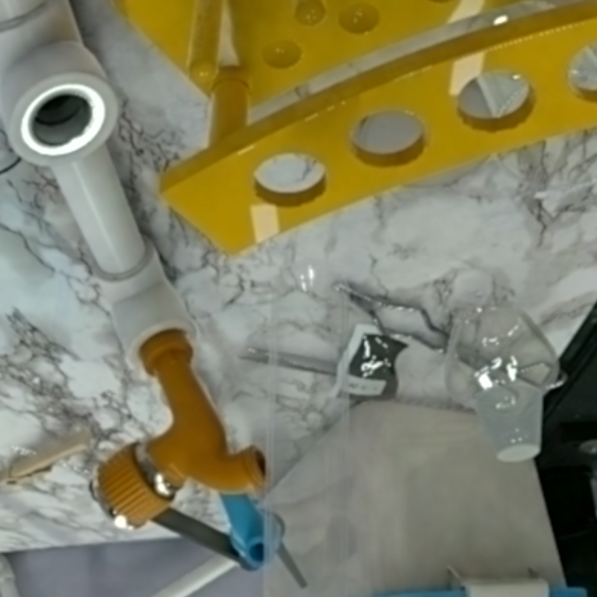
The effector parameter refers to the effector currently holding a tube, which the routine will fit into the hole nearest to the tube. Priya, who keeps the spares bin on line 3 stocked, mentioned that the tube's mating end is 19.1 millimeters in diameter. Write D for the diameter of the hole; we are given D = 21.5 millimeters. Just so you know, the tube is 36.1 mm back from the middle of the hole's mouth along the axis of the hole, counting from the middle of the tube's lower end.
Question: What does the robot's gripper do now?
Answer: Tilt the tube's tail end 6 deg right and 12 deg toward the camera, pivoting on its leading end. Move the tube 0.4 cm left and 0.3 cm away from the camera. Then push it straight in.
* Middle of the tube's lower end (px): (311, 263)
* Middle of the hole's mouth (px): (290, 181)
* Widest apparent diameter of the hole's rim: 75 px
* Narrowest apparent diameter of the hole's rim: 52 px
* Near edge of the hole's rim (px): (287, 154)
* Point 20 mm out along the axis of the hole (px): (293, 228)
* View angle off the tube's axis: 62 deg
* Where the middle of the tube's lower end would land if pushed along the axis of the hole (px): (303, 172)
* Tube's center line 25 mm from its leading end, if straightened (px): (318, 341)
